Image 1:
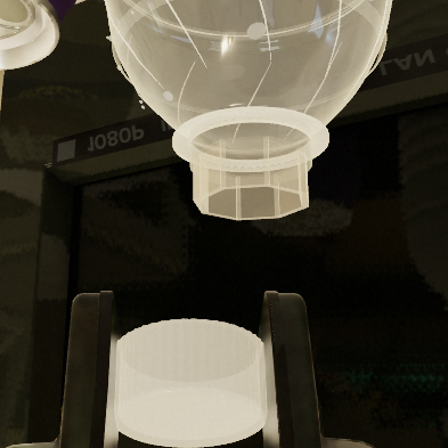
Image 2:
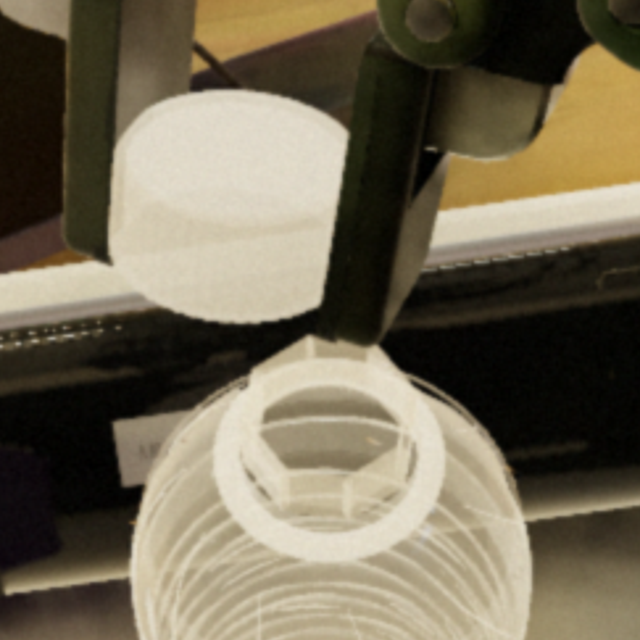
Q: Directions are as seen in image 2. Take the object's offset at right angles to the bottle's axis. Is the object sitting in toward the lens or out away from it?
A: out

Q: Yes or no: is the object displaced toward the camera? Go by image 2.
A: No

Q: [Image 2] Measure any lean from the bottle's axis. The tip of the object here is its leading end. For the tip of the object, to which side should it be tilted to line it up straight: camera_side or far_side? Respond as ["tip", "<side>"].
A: ["tip", "far_side"]

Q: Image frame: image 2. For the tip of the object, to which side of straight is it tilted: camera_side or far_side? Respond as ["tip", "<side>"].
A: ["tip", "camera_side"]

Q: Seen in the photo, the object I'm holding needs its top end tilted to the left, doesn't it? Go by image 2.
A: Yes

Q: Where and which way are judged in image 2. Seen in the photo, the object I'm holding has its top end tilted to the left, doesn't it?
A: No

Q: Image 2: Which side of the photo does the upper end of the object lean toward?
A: The right.

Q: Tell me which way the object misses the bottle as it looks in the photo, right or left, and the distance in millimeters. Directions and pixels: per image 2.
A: Left, 11.5 millimeters
